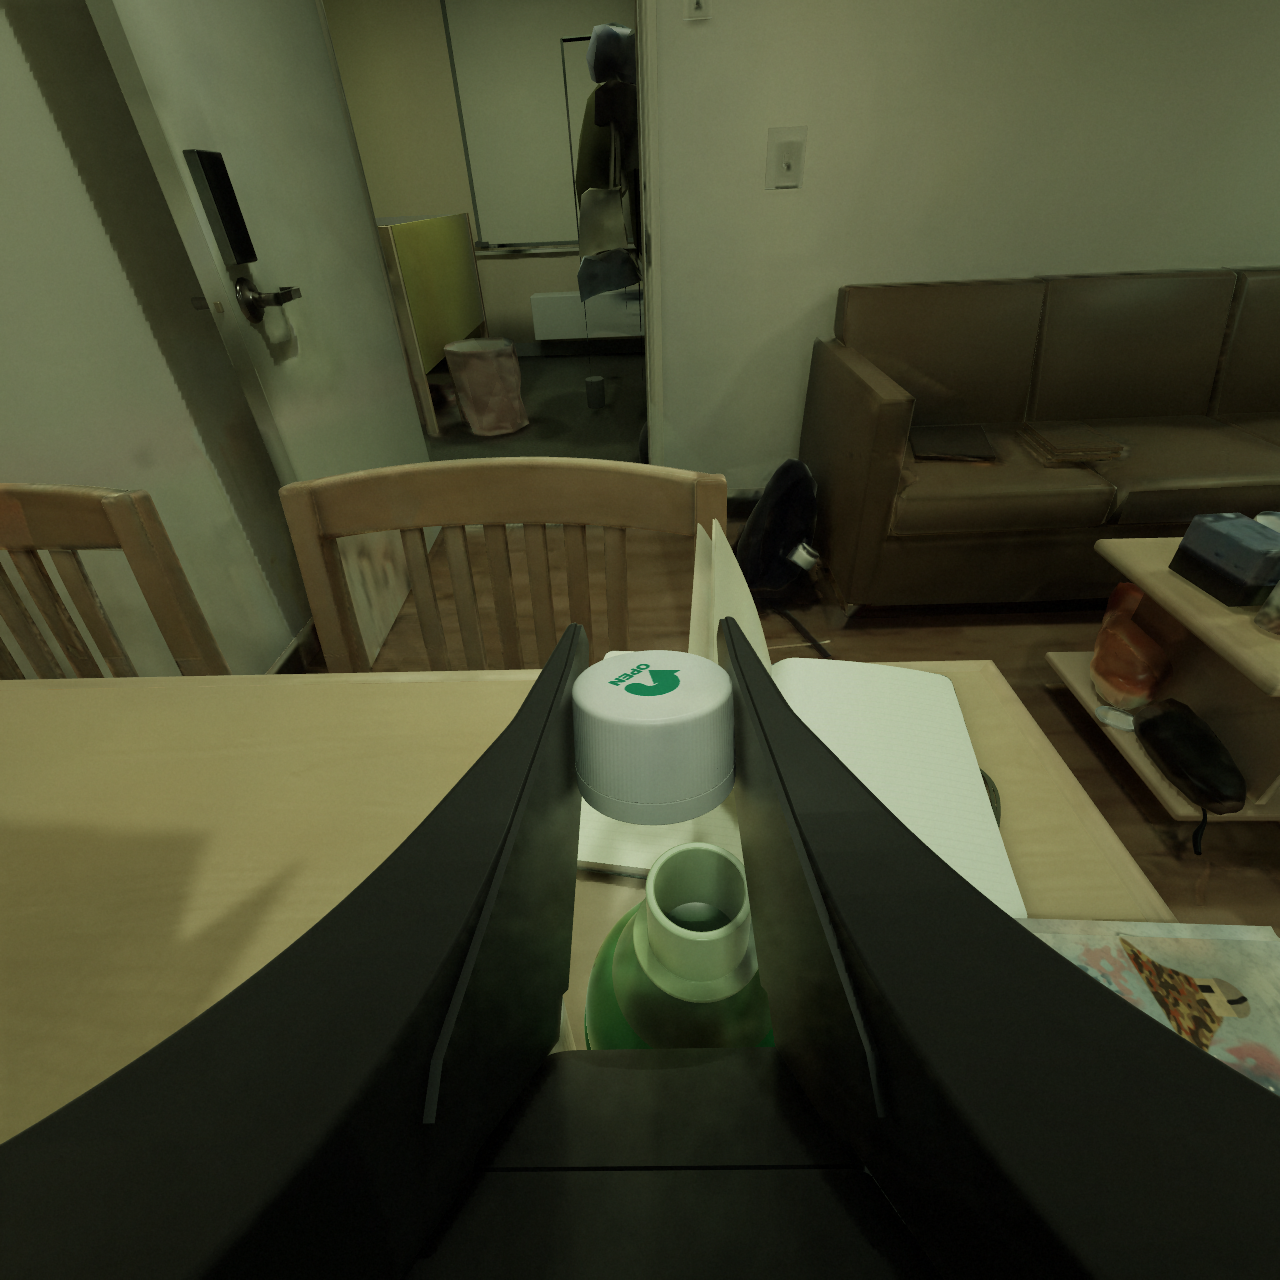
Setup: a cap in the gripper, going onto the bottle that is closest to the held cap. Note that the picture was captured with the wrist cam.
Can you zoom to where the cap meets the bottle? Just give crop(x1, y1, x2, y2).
crop(470, 630, 850, 1010)
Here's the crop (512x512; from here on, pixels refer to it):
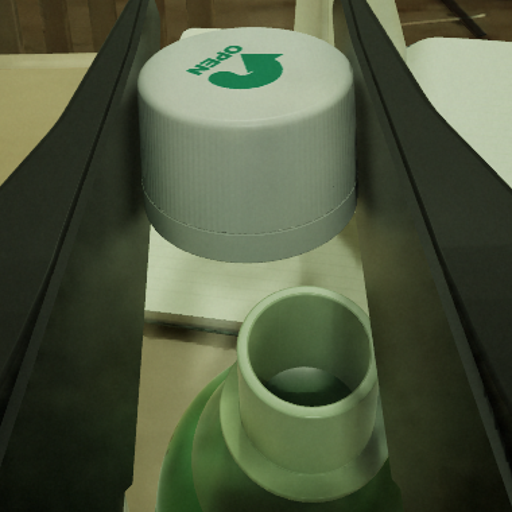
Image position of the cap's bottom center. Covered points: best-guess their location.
[250, 194]
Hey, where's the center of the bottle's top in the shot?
[308, 346]
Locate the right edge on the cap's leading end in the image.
[357, 193]
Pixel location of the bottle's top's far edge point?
[306, 284]
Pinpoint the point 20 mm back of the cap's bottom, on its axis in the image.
[244, 71]
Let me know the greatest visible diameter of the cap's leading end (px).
213 px
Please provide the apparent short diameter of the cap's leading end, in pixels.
125 px
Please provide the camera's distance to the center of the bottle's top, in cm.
15.6 cm
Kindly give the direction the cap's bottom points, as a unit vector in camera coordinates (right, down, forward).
[0.05, 0.92, 0.39]
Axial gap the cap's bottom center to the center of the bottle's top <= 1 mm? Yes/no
no
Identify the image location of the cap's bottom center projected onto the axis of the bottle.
[313, 193]
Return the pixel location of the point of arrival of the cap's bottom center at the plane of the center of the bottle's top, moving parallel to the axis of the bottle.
[256, 346]
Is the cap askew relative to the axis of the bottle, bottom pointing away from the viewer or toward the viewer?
toward
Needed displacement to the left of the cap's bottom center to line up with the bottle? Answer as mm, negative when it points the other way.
-9.1
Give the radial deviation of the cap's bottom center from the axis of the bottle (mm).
9.1 mm
